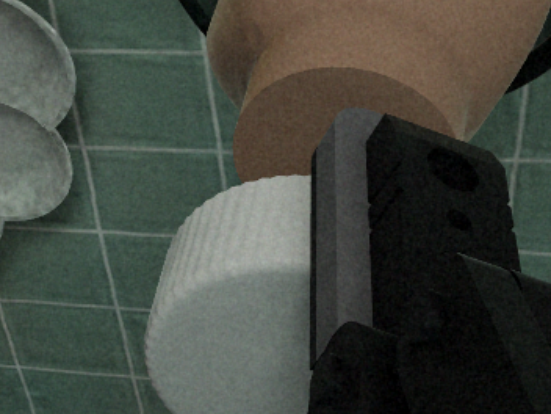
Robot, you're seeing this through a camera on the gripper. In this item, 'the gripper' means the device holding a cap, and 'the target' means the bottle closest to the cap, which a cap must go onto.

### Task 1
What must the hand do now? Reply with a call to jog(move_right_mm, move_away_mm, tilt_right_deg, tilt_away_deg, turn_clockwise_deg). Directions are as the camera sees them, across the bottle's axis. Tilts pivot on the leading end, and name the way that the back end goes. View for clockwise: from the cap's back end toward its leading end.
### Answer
jog(0.4, 2.1, -1, 1, 0)
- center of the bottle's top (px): (344, 161)
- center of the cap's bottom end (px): (315, 292)
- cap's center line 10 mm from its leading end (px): (306, 347)
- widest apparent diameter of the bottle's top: 232 px
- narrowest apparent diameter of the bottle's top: 175 px
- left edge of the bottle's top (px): (231, 139)
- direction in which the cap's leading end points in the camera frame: [0.20, -0.65, 0.73]
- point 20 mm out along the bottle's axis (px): (327, 252)
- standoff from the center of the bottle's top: 30.0 mm
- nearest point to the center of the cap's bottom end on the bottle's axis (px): (317, 304)
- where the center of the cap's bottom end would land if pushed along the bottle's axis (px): (343, 150)
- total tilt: 1 degree
